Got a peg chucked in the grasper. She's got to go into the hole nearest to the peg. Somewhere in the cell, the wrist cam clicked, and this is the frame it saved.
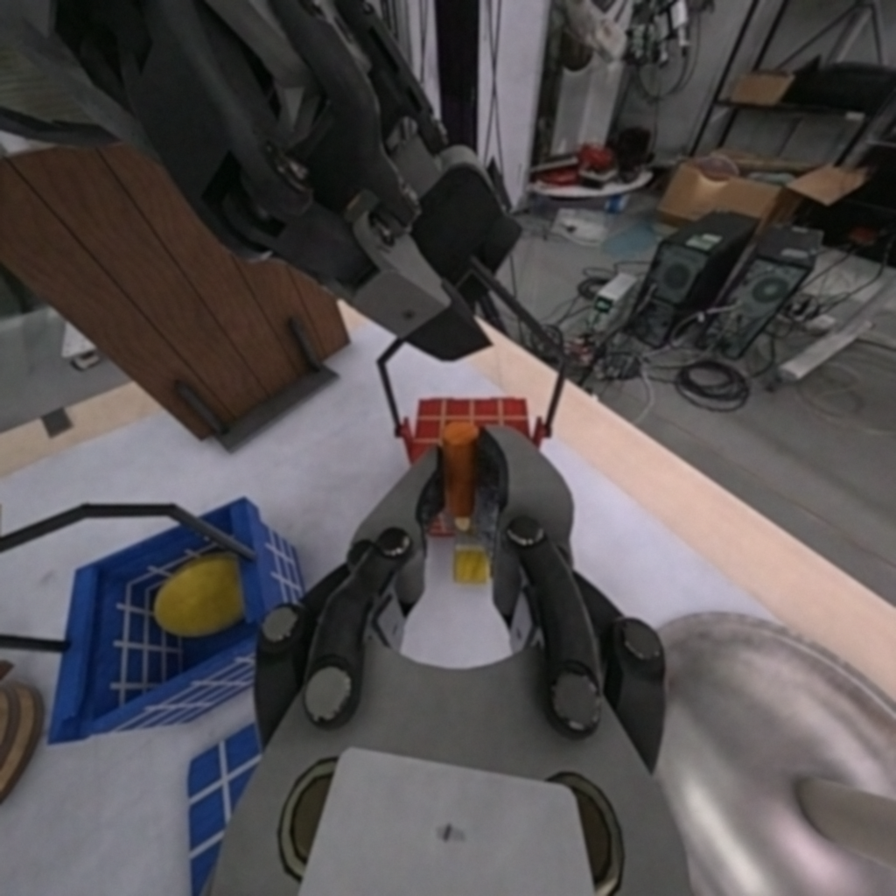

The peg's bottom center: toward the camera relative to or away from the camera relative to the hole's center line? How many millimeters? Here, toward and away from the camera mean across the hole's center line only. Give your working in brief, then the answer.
Bottom at [462, 526], hole at [471, 529]
Gap along the axis ≈ 19.6 mm
Pushed straight in, it lands at [463, 541]
Its miss has a component of 11.8 px toward the camera
Scale that way ≈ 1.82 px/mm
Offset = 11.8 / 1.82 = 6.5 mm
Answer: 6.5 mm toward
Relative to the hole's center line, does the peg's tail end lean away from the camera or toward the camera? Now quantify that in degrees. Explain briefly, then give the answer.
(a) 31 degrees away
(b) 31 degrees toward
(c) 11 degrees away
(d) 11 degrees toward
If it were straight, the peg would be seen about 23° from end-on
It's seen about 34° from end-on
Its tail end leans 34 - 23 = 11° away from the camera, so its bottom points toward the camera
Answer: c
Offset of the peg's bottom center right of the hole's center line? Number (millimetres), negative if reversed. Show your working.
Bottom at [462, 526], hole at [471, 529]
Gap along the axis ≈ 19.6 mm
Pushed straight in, it lands at [463, 541]
Its miss has a component of 8.3 px left
Scale that way ≈ 1.89 px/mm
Offset = 8.3 / 1.89 = 4.4 mm
Answer: -4.4
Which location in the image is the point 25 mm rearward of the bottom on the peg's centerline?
[461, 492]
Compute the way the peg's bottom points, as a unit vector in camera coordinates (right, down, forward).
[0.05, 0.74, 0.67]
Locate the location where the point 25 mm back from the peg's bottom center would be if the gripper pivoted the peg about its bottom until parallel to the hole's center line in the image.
[461, 502]
